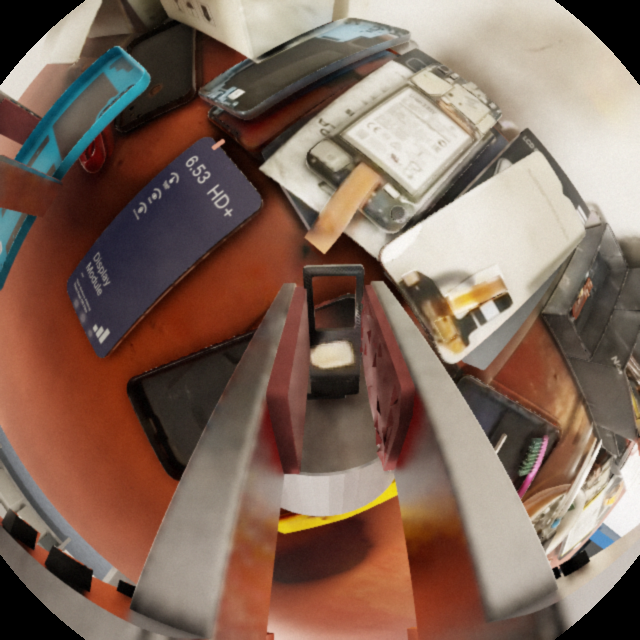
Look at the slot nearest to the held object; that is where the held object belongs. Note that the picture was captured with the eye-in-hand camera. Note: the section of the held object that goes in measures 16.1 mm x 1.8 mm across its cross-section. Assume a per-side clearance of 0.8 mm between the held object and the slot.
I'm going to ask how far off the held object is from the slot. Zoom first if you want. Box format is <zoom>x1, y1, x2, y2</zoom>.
<zoom>220, 240, 420, 440</zoom>
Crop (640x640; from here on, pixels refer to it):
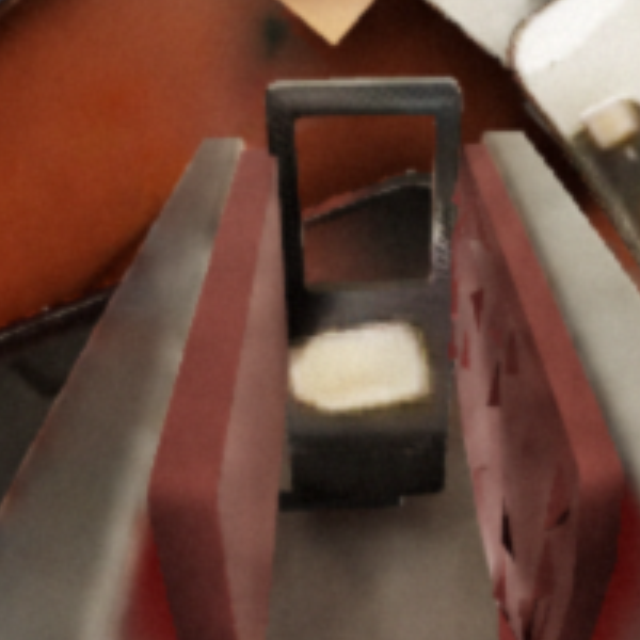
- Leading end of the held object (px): [368, 495]
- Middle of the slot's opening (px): [319, 500]
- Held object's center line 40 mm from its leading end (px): [360, 135]
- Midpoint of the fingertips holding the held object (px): [364, 255]
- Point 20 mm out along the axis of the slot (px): [313, 339]
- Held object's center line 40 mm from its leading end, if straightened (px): [365, 125]
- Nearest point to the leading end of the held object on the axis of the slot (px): [319, 492]
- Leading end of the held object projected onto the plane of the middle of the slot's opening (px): [368, 503]

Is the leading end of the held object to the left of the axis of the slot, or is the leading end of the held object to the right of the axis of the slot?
Right

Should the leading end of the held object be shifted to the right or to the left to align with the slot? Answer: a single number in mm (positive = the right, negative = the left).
-5

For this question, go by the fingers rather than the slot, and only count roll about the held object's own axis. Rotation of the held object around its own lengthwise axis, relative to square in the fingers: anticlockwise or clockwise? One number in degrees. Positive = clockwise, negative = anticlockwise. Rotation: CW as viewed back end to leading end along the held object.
-0.8

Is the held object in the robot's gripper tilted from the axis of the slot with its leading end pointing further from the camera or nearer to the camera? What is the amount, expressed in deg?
Further, 3.6°

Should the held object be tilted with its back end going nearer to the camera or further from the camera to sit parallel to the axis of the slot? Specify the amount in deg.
Further, 3.6°

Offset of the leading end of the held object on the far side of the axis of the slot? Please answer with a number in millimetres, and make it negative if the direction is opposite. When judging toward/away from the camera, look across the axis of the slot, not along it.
-1
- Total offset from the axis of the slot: 5 mm
